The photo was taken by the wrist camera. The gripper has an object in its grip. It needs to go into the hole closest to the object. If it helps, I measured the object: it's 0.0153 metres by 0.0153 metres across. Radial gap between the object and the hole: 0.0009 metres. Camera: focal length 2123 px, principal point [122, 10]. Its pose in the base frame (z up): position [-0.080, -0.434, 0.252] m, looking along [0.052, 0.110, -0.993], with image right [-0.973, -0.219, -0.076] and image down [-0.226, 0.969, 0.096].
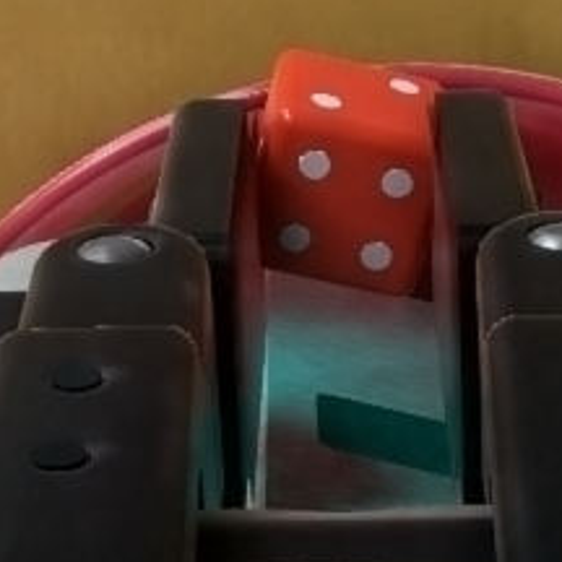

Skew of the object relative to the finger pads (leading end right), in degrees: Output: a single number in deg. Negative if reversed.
-16
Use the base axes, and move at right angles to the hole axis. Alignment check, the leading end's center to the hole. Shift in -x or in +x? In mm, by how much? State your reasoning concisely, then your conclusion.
Move right ≈ 11.4 mm, along [-1.00, 0.00, 0.10]
Move away from the camera ≈ 3.3 mm, along [-0.10, 0.00, -1.00]
x: 11.4 × -1.0 + 3.3 × -0.1 = -11.7 mm
=> -x, 11.7 mm
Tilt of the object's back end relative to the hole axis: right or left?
right
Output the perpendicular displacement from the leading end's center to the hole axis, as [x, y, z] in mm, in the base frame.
[-11.6, 0.0, -2.2]
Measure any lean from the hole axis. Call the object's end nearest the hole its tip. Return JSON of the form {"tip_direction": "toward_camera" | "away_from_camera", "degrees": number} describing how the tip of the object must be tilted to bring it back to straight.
{"tip_direction": "toward_camera", "degrees": 15}
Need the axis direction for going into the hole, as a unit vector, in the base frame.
[0.00, 1.00, 0.00]
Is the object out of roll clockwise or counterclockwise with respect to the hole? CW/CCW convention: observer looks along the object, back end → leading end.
counterclockwise
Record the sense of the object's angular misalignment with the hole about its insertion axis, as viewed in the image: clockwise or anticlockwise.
anticlockwise
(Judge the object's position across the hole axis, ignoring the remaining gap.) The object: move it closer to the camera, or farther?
Farther
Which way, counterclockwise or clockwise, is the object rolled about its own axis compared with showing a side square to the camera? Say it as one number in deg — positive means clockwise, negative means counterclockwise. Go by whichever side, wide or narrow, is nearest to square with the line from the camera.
-7
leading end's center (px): [323, 247]
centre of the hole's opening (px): [409, 439]
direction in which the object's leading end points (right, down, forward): [-0.20, 0.91, 0.37]
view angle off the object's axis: 63 deg
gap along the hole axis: 15.7 mm
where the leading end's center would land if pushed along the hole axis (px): [283, 415]
